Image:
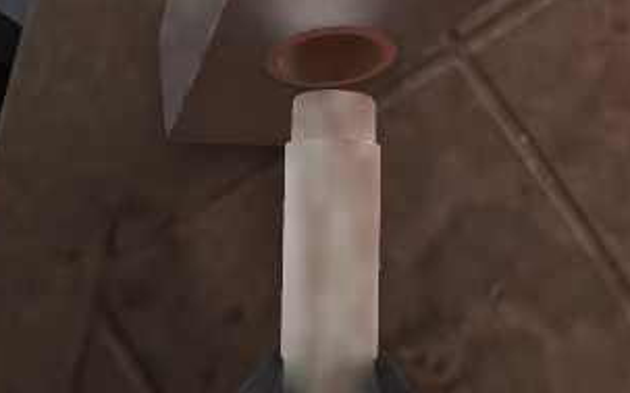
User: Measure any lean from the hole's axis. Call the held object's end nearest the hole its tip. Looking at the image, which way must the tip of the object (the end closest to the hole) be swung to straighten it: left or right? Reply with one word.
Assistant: left
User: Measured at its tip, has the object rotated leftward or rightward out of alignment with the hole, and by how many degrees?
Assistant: Rightward, 7.2°
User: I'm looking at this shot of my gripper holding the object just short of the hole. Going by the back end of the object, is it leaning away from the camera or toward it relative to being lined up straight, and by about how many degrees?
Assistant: Away from the camera, 6.5°
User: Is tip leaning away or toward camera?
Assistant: toward
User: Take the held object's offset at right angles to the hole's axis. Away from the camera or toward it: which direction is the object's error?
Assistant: Away from the camera.
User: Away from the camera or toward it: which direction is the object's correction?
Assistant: Toward the camera.
